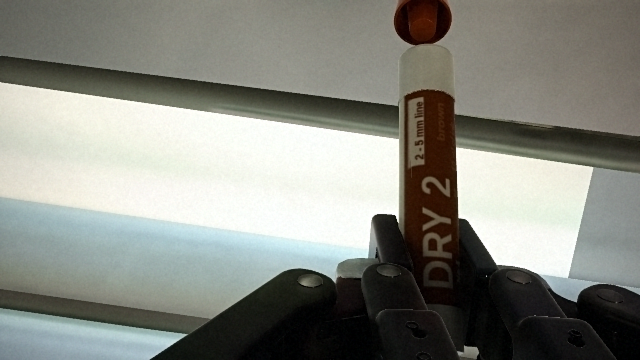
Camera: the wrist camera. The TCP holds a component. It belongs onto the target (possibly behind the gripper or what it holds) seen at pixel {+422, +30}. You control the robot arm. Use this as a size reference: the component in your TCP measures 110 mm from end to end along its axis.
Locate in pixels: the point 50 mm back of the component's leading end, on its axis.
(429, 204)
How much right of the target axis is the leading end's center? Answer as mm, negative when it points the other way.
+0.7
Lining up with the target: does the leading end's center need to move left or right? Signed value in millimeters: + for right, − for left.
-0.7
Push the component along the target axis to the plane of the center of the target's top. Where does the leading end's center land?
(425, 48)
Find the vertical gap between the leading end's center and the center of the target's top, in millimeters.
6.2 mm
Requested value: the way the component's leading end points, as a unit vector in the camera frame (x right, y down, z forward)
[0.05, -0.92, 0.38]
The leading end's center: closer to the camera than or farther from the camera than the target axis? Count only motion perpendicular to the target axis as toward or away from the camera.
Farther
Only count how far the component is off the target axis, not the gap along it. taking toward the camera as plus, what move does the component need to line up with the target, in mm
+6.8 mm
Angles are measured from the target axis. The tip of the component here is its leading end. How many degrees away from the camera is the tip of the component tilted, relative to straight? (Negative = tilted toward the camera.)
-21°
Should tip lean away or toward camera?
away
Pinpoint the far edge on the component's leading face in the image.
(426, 74)
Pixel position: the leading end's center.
(425, 59)
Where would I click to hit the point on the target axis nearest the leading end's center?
(423, 41)
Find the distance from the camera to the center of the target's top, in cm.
18.5 cm
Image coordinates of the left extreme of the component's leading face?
(397, 60)
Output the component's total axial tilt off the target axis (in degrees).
21°
